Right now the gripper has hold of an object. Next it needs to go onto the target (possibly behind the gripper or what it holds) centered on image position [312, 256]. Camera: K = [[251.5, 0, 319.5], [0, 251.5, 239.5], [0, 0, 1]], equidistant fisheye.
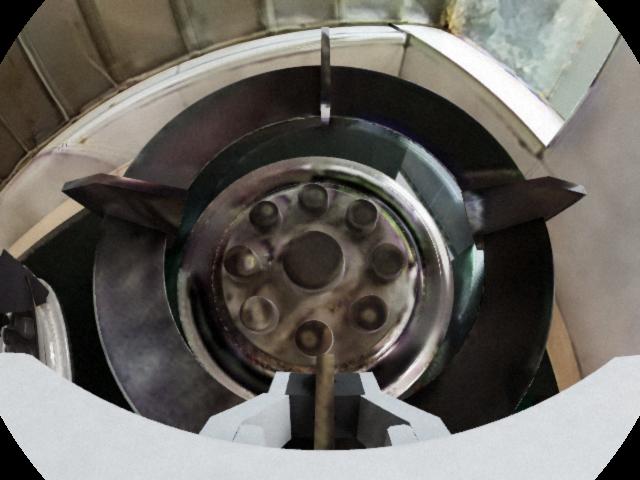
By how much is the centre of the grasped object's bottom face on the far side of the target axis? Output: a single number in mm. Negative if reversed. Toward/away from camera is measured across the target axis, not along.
-3
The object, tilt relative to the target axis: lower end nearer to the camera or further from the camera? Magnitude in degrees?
0 deg
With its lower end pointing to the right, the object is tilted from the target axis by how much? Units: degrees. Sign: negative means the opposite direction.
0
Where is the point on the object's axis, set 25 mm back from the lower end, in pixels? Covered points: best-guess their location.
[325, 226]
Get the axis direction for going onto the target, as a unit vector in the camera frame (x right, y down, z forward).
[0.00, 0.42, 0.91]
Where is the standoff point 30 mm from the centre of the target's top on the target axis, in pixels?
[311, 237]
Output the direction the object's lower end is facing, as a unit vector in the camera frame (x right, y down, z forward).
[0.01, 0.41, 0.91]
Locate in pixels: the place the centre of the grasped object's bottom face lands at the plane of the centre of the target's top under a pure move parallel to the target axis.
[324, 260]
